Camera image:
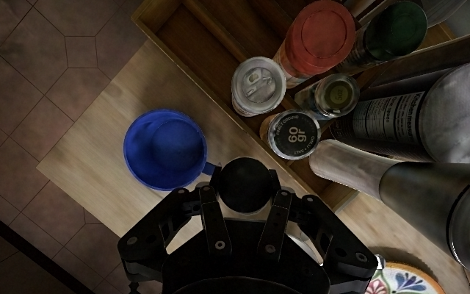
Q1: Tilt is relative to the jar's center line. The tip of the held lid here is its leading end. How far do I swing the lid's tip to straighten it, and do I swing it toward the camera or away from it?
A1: 7.5°, toward the camera
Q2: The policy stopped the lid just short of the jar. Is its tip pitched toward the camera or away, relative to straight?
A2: Its tip is pitched away from the camera.
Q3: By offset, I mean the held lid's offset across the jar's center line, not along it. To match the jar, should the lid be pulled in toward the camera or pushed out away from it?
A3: Pushed out
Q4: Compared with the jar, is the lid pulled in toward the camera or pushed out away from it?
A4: Pulled in
